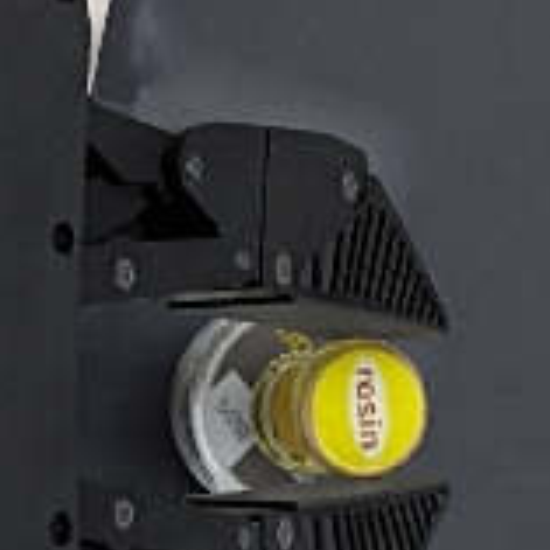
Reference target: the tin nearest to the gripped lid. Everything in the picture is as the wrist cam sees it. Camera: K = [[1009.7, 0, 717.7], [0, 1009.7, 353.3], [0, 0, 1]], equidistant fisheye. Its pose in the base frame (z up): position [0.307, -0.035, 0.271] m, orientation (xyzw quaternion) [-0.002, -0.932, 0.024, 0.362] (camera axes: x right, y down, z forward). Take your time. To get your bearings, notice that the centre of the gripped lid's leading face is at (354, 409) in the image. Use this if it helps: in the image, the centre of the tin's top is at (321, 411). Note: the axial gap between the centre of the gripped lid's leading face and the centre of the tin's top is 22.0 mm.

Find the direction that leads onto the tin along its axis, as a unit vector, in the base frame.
[0.00, 0.00, -1.00]

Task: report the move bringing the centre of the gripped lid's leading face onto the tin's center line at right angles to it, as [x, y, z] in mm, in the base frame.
[-0.2, 0.7, 0.0]

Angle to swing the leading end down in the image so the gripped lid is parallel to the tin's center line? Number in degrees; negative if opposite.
-1

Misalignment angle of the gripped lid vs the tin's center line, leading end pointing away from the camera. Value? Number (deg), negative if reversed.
2

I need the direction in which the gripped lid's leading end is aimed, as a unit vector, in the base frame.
[-0.03, 0.02, -1.00]
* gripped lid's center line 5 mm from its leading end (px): (362, 408)
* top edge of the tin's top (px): (321, 354)
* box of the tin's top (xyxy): [268, 354, 372, 468]
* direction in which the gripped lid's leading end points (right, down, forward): [-0.65, 0.06, 0.75]
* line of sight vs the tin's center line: 20 deg
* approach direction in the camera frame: [-0.68, 0.05, 0.74]
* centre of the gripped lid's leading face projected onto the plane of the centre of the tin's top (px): (320, 408)
